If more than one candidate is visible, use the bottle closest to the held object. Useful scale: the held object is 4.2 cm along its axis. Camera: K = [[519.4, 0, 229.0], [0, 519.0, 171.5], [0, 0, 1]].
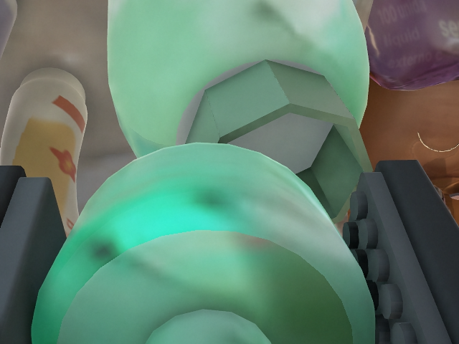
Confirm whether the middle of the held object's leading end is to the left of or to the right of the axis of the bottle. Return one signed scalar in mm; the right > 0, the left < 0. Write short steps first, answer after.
Leading end at [204, 270], bottle at [287, 182]
Gap along the axis ≈ 16.0 mm
Pushed straight on, it lands at [189, 191]
Its miss has a component of 96.0 px to the left
Scale that way ≈ 6.57 px/mm
Offset = 96.0 / 6.57 = 14.6 mm
Final answer: -14.6
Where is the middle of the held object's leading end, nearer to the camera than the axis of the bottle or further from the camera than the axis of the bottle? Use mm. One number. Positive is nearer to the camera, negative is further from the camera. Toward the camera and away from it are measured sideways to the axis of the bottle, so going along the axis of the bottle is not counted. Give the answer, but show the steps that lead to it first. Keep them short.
Leading end at [204, 270], bottle at [287, 182]
Gap along the axis ≈ 16.0 mm
Pushed straight on, it lands at [189, 191]
Its miss has a component of 21.9 px nearer to the camera
Scale that way ≈ 5.0 px/mm
Offset = 21.9 / 5.0 = 4.4 mm
Final answer: 4.4
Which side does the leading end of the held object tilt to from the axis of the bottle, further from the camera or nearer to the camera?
further
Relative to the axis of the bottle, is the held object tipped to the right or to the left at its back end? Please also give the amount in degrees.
left, 2°
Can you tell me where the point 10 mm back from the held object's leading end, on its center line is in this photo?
[205, 315]
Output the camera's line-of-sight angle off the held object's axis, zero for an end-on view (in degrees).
29°
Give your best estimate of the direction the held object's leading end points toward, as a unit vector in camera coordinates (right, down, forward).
[-0.06, -0.31, 0.95]
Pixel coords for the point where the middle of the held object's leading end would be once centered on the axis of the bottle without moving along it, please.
[320, 257]
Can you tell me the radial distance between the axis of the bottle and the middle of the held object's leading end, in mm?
15.2 mm
